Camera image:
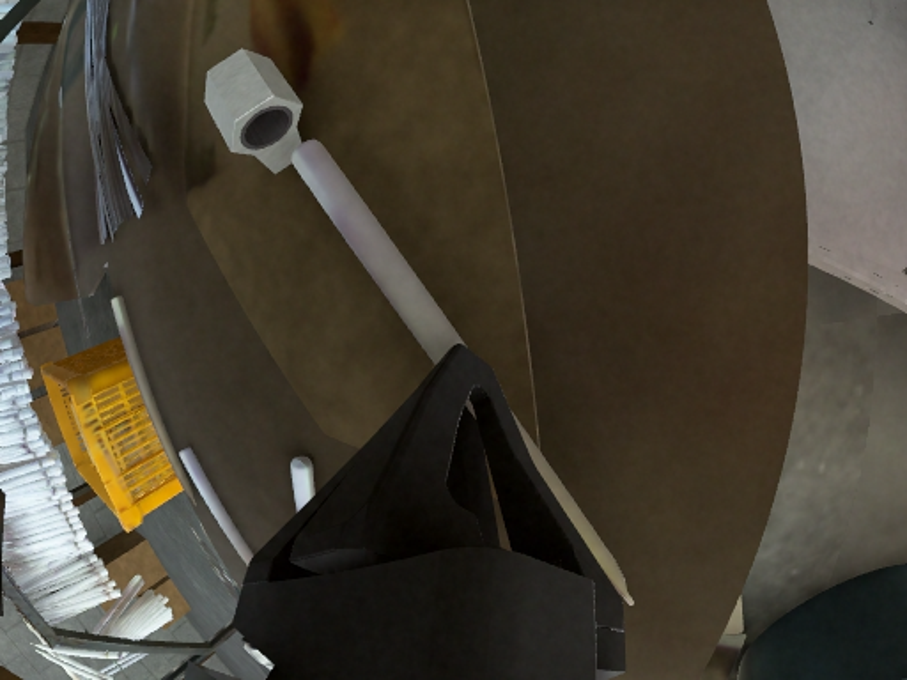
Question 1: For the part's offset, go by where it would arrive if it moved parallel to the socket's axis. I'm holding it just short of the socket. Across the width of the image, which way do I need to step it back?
To the left.
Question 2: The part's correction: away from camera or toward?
Toward the camera.
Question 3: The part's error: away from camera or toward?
Away from the camera.
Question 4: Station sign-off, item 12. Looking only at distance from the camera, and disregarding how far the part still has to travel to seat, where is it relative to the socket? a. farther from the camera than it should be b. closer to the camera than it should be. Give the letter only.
a
